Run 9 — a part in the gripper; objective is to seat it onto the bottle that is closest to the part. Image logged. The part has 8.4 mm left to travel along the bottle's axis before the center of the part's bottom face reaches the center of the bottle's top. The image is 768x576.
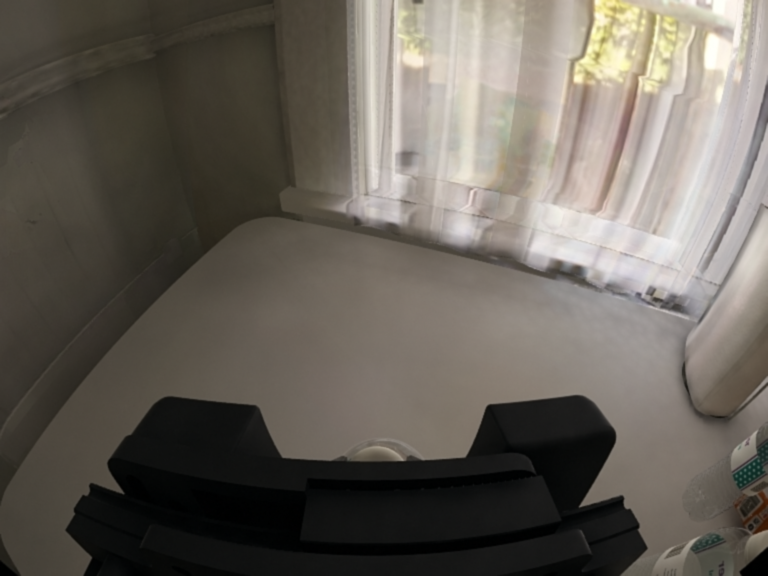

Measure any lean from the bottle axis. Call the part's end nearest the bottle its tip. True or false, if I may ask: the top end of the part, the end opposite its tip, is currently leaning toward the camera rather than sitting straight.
True
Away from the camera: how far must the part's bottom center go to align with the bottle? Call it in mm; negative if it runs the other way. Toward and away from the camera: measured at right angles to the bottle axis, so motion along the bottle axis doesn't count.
+9.6
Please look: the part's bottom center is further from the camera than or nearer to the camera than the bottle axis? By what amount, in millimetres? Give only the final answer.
nearer, 9.6 mm
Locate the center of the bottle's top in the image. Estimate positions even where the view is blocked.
(381, 463)
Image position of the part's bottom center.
(376, 475)
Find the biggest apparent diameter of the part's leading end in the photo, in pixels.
62 px
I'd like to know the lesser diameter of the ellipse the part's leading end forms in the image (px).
58 px
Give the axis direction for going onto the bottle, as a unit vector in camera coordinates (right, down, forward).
[-0.01, 0.75, 0.66]
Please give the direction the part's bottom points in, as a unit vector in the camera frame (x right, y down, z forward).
[-0.02, 0.44, 0.90]
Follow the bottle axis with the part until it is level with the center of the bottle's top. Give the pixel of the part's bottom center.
(377, 481)
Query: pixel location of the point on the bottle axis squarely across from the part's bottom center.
(381, 457)
